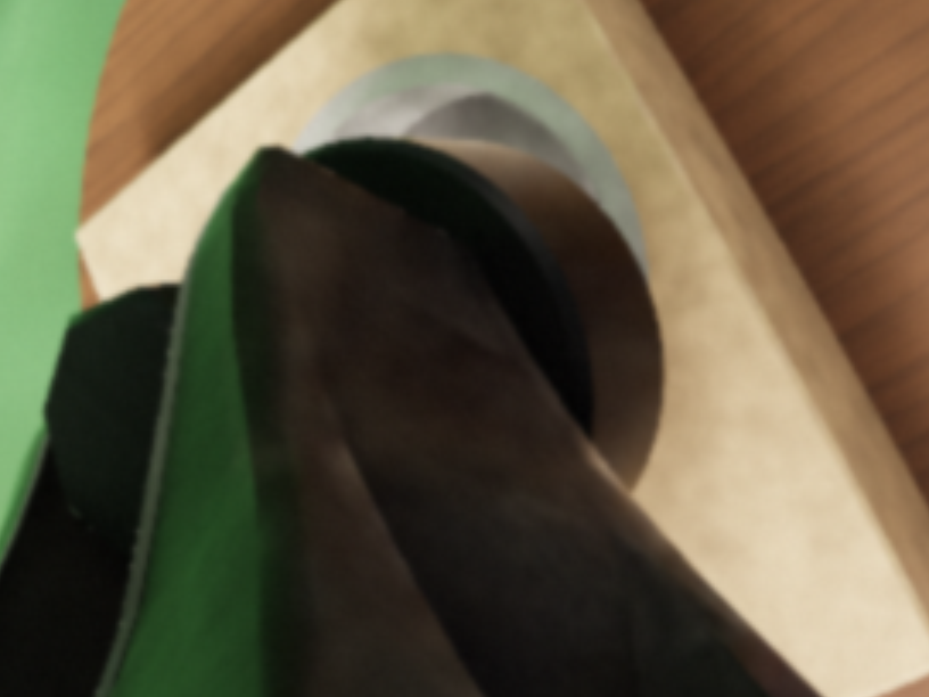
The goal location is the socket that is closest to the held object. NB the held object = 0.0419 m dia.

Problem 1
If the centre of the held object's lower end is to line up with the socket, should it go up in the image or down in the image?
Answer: up
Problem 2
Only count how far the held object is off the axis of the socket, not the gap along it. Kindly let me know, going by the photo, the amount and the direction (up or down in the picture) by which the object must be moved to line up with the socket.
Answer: Up, 8.0 mm
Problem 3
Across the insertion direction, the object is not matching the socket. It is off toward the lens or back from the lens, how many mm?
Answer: Toward the lens, 9.7 mm.
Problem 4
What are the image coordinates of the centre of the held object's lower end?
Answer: [463, 360]
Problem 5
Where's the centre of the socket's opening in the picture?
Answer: [434, 285]
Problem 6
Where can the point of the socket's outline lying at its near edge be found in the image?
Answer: [614, 249]
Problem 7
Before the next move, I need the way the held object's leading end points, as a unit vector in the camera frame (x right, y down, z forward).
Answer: [0.56, 0.06, 0.82]
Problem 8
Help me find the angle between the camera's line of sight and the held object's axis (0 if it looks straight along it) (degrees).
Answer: 33.0
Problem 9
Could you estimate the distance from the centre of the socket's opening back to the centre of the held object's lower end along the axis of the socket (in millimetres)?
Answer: 11.8
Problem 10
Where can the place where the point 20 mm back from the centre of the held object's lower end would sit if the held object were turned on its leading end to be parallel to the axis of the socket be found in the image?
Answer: [334, 388]
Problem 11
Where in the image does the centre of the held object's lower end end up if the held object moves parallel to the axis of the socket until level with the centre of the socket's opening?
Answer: [524, 346]
